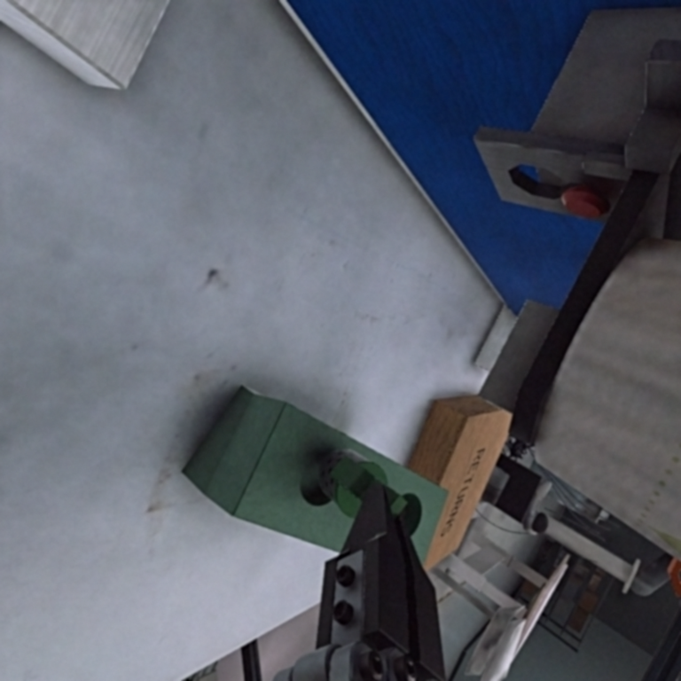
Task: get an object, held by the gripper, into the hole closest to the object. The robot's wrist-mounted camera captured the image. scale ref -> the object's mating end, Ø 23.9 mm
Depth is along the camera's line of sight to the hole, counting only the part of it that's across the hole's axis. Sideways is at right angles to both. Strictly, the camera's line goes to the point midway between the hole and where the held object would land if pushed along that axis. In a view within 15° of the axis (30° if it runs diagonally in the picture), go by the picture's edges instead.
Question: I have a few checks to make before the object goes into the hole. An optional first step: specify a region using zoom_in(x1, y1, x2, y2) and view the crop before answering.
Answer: zoom_in(270, 330, 520, 580)
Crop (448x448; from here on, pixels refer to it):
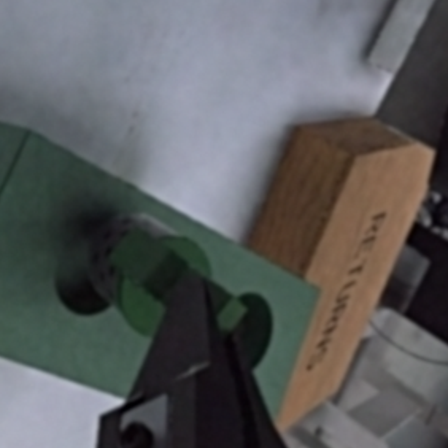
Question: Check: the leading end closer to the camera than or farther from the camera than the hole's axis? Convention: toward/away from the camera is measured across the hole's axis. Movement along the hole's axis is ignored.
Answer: Farther
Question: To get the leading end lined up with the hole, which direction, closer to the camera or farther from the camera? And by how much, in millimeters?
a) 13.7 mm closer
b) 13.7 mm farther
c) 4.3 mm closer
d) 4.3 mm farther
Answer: c
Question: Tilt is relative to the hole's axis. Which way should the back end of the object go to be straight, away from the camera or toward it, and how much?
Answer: Away from the camera, 10.6 degrees.
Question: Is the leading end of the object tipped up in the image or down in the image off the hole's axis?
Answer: Up
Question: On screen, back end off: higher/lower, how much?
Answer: Lower, 7.9°
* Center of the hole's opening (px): [95, 266]
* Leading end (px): [121, 251]
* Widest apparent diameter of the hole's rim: 102 px
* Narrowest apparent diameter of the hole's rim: 76 px
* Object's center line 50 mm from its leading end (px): [215, 324]
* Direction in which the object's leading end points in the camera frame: [-0.41, -0.06, 0.91]
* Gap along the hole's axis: 2.7 mm
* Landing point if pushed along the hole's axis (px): [115, 249]
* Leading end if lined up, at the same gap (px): [101, 269]
